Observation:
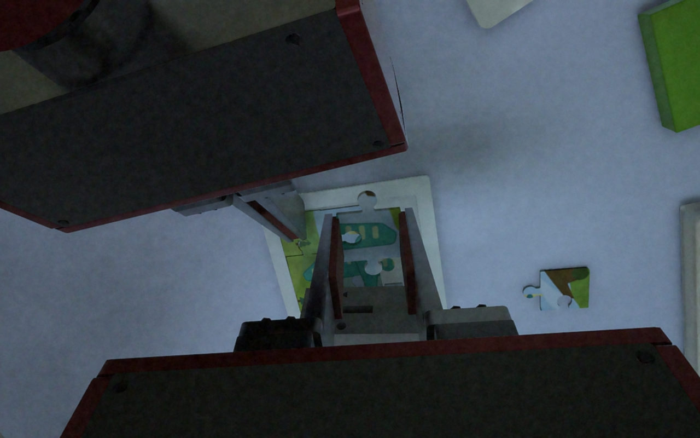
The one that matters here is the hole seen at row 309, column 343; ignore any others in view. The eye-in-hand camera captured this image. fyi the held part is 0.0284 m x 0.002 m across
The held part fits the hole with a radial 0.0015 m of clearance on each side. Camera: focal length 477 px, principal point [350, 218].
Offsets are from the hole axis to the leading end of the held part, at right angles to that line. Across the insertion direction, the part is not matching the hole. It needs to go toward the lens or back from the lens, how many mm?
Back from the lens, 3.4 mm.

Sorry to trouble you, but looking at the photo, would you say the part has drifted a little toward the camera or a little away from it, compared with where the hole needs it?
toward

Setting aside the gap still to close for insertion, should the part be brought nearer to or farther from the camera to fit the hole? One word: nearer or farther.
farther

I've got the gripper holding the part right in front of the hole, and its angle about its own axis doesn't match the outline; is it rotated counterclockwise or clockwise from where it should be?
It's rotated 6° counterclockwise from where it should be.

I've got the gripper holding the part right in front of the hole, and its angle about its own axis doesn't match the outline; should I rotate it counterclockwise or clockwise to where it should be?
Rotate it 6° clockwise.

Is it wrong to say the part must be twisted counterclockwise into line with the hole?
Yes

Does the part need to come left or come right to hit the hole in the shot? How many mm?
Left, 18.3 mm

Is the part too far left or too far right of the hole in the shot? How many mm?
Right, 18.3 mm

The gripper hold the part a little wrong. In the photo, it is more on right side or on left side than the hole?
Right side
